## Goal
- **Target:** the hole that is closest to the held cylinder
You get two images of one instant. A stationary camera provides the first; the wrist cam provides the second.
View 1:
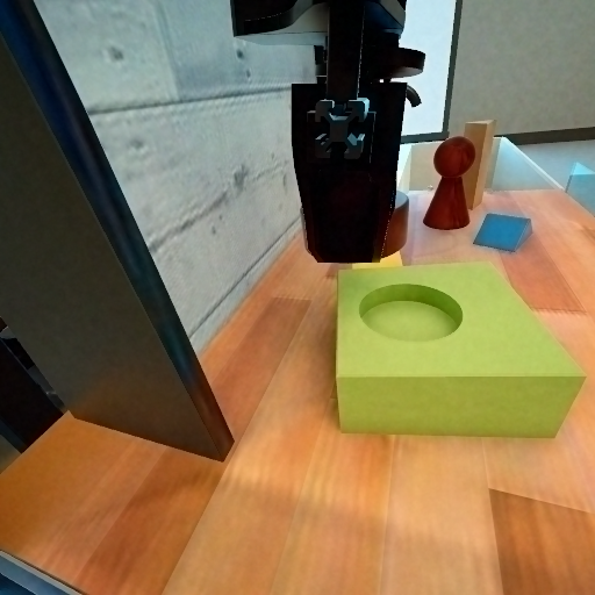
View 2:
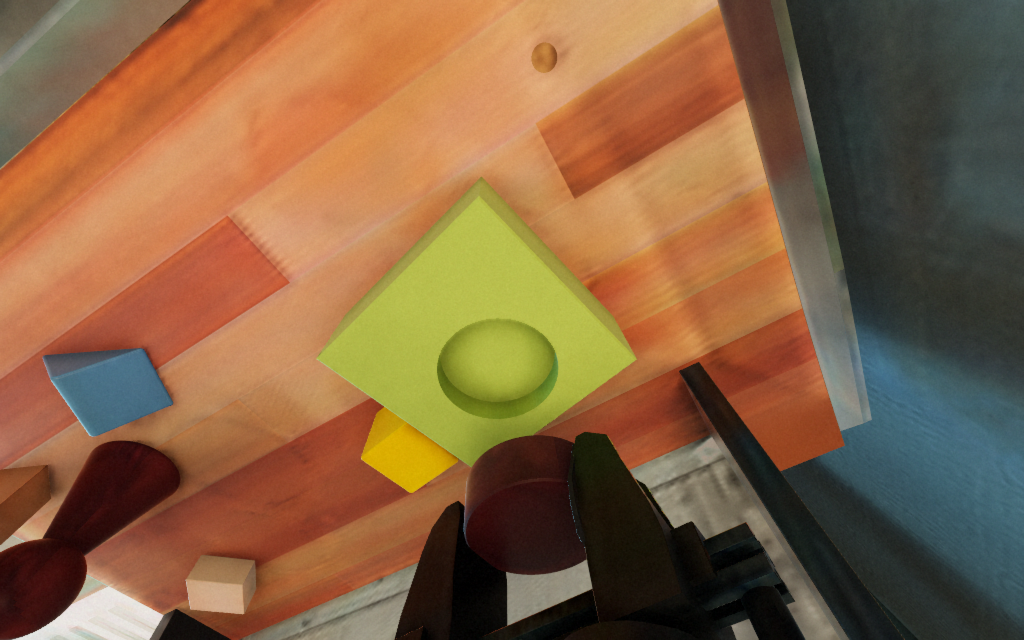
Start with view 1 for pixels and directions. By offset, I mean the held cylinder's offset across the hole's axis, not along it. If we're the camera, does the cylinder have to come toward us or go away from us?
toward us
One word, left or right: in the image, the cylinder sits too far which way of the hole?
left
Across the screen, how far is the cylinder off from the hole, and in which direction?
22.4 mm to the left
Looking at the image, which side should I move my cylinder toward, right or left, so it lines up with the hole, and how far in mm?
Right, 22.4 mm
